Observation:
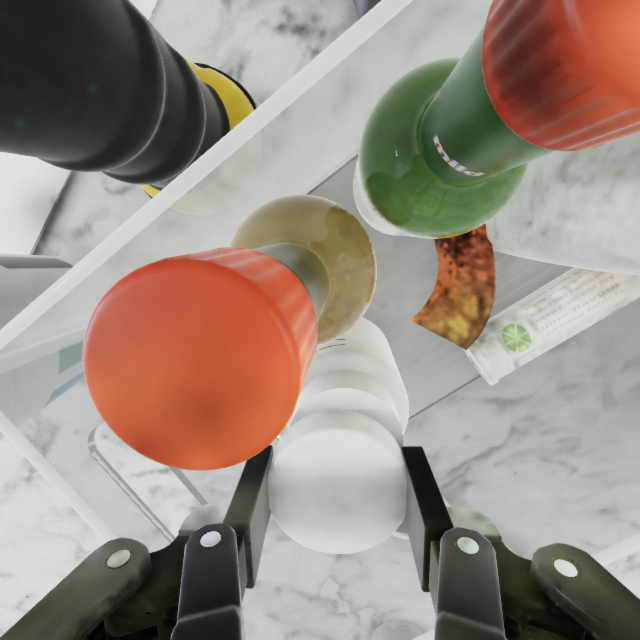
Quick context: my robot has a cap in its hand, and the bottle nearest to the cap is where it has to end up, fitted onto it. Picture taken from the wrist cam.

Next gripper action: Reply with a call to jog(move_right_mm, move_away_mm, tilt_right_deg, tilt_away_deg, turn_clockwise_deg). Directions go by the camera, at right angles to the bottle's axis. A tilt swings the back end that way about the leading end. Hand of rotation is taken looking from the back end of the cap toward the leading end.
jog(2.4, -10.2, -2, 0, 0)
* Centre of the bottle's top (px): [345, 441]
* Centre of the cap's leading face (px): [337, 469]
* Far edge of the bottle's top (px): [343, 491]
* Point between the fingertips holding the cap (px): [337, 467]
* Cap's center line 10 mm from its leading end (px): [337, 488]
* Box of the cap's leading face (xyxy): [272, 409, 403, 525]
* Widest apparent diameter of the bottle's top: 116 px
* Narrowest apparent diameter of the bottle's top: 102 px
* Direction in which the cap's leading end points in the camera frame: [0.04, -0.22, 0.97]
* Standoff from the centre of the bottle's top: 2 mm
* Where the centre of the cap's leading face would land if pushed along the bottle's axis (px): [337, 466]
